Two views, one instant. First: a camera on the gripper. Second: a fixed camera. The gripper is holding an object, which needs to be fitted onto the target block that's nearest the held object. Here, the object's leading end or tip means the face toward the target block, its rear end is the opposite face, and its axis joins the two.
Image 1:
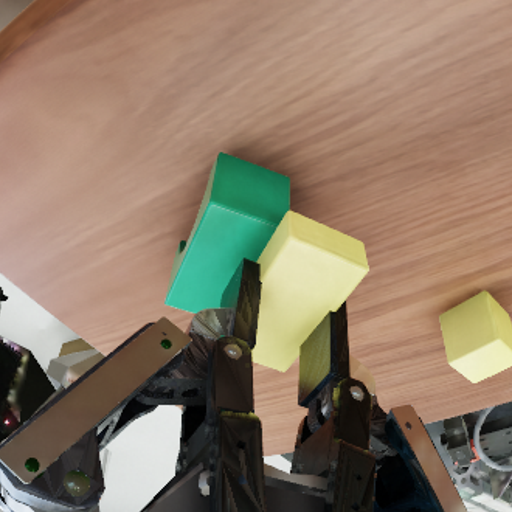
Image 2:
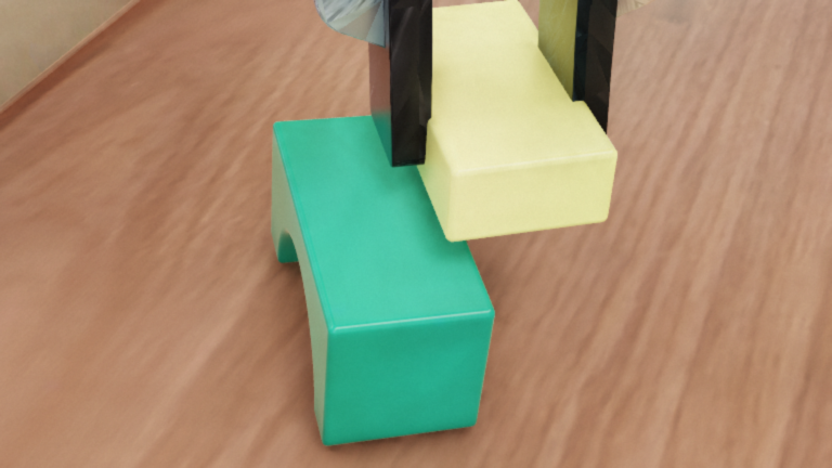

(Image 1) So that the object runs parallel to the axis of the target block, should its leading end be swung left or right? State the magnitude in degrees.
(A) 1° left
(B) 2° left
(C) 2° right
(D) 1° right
B
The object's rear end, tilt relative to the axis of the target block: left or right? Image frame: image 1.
left
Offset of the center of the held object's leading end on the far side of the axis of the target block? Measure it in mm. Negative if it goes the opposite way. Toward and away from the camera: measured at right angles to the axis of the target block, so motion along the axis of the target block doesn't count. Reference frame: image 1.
-1.5
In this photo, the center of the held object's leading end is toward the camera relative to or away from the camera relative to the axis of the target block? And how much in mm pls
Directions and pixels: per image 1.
toward, 1.5 mm
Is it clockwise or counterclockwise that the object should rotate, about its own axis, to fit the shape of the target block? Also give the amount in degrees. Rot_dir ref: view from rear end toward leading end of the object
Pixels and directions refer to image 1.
counterclockwise, 1°
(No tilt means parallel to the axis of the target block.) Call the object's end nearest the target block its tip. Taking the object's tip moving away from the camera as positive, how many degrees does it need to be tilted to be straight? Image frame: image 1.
-6°
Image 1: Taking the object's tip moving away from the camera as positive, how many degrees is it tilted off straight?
6°
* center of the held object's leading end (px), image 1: [286, 284]
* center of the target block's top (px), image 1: [220, 271]
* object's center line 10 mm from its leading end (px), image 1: [285, 304]
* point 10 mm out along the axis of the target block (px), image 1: [217, 291]
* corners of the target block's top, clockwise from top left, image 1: [210, 201], [291, 230], [228, 324], [161, 304]
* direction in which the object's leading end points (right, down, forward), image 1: [0.09, -0.67, 0.74]
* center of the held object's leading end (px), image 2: [483, 143]
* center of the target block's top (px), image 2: [375, 208]
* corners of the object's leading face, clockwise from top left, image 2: [378, 76], [513, 61], [609, 224], [447, 245]
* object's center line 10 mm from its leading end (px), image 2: [485, 97]
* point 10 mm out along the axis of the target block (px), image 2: [378, 164]
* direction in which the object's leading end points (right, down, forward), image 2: [0.00, 0.81, 0.58]
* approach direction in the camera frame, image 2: [-0.08, 0.76, 0.64]
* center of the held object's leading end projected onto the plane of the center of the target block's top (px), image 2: [480, 166]
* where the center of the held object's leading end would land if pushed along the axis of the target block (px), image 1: [286, 273]
